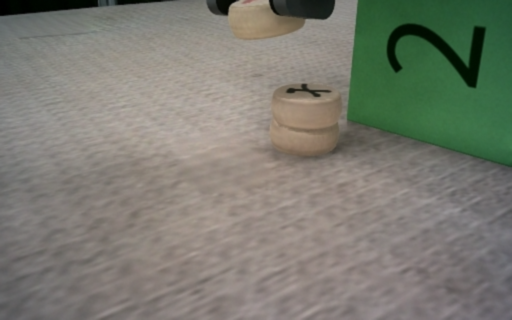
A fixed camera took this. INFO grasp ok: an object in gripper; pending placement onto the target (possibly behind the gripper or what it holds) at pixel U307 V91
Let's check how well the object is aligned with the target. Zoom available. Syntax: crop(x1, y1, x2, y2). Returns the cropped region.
crop(130, 0, 380, 250)
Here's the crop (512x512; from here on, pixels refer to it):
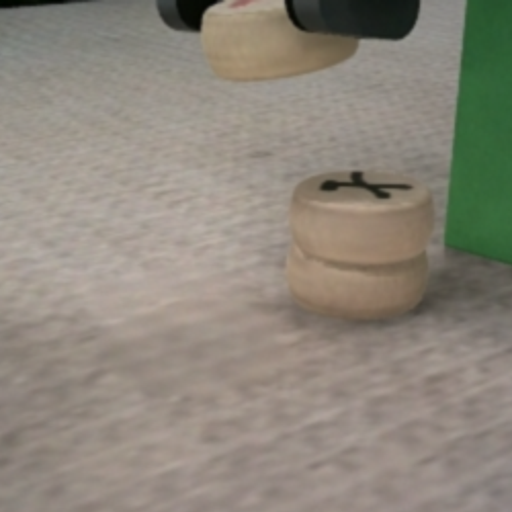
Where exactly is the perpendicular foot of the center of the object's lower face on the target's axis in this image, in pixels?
x=366, y=60
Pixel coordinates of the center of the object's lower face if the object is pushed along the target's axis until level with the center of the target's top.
x=286, y=190
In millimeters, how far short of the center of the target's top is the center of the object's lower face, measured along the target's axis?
20.8 mm
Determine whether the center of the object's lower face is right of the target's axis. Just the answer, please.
no
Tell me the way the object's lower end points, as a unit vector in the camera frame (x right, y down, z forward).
[0.16, 0.89, 0.43]
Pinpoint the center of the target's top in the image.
x=362, y=186
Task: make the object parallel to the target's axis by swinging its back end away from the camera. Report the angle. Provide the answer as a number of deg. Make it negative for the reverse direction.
2
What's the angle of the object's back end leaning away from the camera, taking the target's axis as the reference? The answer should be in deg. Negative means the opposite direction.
-2
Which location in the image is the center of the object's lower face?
x=285, y=63
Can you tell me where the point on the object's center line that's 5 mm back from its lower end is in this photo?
x=280, y=31
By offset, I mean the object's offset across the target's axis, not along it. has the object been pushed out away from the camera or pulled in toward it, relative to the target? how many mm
pulled in toward the camera, 2.6 mm
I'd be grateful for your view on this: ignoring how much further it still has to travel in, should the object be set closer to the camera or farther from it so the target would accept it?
farther
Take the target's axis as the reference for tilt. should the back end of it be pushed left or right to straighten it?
right
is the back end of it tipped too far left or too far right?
left
